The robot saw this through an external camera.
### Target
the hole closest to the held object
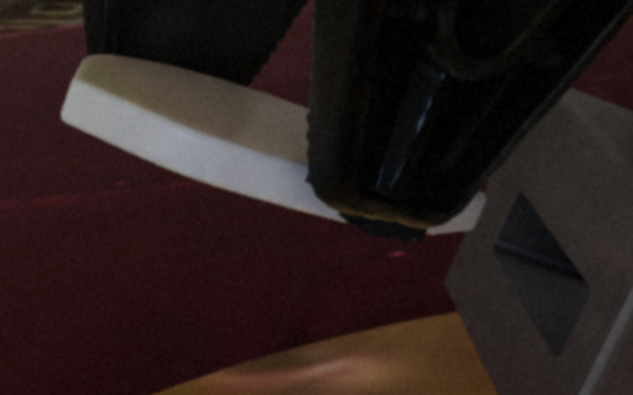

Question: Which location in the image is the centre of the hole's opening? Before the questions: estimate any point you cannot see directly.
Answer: (536, 269)
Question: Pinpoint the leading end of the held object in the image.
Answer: (448, 192)
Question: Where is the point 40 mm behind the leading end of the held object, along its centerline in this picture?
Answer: (74, 96)
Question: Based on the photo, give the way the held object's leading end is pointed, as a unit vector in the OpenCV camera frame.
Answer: [0.81, 0.09, 0.58]
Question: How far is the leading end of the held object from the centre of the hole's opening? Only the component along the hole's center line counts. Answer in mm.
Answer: 7.1 mm
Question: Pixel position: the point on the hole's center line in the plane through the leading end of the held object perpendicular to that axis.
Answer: (462, 242)
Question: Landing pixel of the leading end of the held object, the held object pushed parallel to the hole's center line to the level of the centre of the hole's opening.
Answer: (519, 218)
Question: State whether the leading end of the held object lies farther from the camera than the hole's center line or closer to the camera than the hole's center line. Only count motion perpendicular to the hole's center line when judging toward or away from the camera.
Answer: Farther
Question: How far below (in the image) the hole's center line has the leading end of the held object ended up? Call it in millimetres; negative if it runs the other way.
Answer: -3.7
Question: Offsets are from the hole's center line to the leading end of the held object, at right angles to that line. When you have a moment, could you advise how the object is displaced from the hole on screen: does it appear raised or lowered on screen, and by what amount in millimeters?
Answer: Raised, 3.7 mm
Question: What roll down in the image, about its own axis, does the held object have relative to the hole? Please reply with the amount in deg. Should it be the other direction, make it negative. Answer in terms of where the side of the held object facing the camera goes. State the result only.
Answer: -2
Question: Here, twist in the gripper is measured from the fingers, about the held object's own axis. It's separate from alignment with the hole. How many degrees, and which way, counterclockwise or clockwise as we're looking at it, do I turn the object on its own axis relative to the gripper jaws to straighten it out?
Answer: 5 degrees counterclockwise
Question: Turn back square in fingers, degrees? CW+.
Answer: -5°
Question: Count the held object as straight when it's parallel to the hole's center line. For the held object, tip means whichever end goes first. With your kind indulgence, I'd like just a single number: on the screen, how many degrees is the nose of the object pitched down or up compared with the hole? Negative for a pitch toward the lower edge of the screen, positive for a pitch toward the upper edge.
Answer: +4°
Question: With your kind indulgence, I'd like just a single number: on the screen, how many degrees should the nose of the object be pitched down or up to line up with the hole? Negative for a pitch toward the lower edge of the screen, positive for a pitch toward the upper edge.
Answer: -4°
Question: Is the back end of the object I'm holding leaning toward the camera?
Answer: Yes.
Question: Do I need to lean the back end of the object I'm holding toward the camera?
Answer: No.
